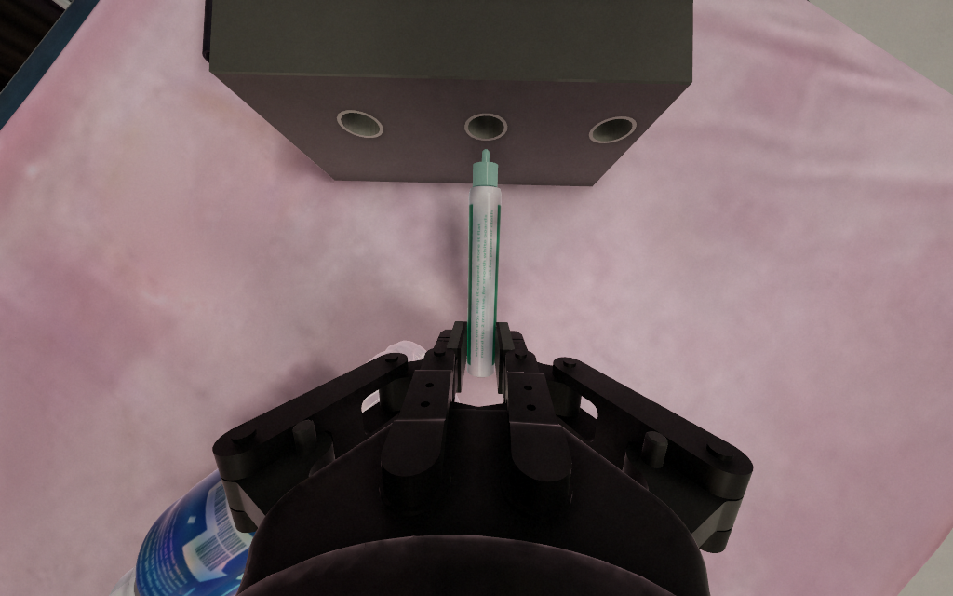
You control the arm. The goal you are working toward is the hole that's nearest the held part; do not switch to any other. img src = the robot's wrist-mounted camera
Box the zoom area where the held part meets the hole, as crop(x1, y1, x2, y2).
crop(400, 100, 550, 250)
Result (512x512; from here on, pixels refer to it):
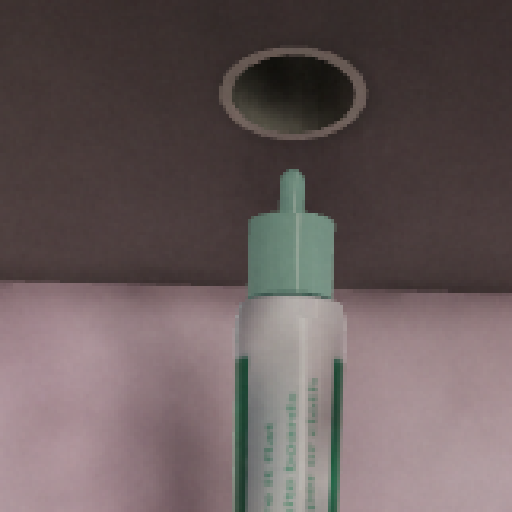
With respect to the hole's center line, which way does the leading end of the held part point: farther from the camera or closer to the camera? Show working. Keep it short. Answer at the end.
If it were straight, the held part would be seen about 60° from end-on
It's seen about 73° from end-on
Its back end leans 73 - 60 = 13° farther from the camera, so its leading end points closer to the camera
=> Closer
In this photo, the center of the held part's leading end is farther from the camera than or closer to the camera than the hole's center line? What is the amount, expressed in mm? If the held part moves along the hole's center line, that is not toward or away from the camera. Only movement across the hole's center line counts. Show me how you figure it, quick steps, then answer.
Leading end at (292, 169), hole at (293, 96)
Gap along the axis ≈ 6.9 mm
Pushed straight in, it lands at (294, 122)
Its miss has a component of 25.2 px farther from the camera
Scale that way ≈ 4.39 px/mm
Offset = 25.2 / 4.39 = 5.7 mm
=> 5.7 mm farther
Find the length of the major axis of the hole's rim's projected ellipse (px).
123
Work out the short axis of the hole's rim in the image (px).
78
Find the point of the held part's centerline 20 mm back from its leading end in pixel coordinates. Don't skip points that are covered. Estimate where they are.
(289, 315)
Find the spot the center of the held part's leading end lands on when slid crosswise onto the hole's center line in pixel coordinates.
(291, 145)
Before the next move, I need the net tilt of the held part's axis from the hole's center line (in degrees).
13
